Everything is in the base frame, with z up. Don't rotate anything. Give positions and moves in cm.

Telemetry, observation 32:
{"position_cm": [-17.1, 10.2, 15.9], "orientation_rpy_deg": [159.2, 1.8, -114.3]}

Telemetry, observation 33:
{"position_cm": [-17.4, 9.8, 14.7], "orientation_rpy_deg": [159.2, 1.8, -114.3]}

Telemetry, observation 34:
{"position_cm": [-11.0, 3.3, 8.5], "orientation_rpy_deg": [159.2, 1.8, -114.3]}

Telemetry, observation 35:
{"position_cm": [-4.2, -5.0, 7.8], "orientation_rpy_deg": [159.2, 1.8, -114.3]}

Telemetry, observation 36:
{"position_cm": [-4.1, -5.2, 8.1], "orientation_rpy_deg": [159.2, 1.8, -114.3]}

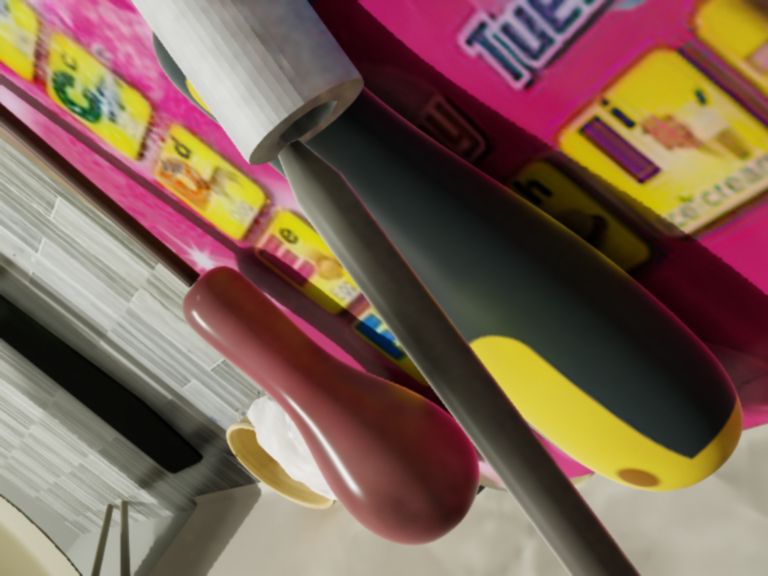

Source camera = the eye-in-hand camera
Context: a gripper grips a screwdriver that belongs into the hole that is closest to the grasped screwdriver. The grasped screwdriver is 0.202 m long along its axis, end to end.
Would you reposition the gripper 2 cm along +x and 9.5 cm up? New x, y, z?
[-2.1, -5.2, 17.6]
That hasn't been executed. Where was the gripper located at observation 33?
[-17.4, 9.8, 14.7]
